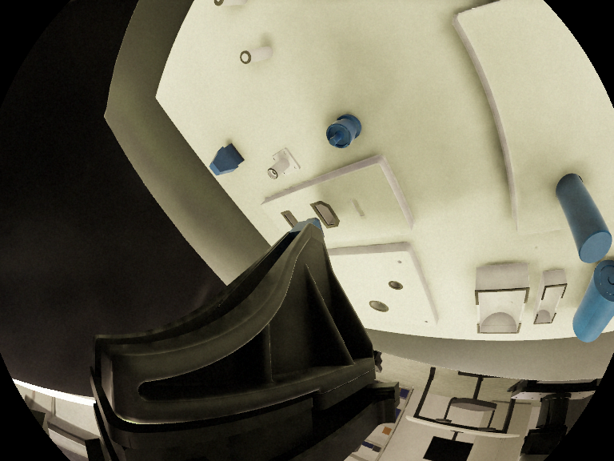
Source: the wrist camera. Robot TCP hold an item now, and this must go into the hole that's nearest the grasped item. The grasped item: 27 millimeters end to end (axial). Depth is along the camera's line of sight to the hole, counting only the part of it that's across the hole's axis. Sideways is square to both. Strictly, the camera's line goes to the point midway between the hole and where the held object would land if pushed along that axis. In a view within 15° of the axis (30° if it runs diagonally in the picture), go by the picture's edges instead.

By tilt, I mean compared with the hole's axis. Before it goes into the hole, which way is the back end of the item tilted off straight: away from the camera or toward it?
The back end is tilted 25° toward the camera.

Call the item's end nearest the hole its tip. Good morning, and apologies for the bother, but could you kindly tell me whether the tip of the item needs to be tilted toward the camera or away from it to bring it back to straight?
Toward
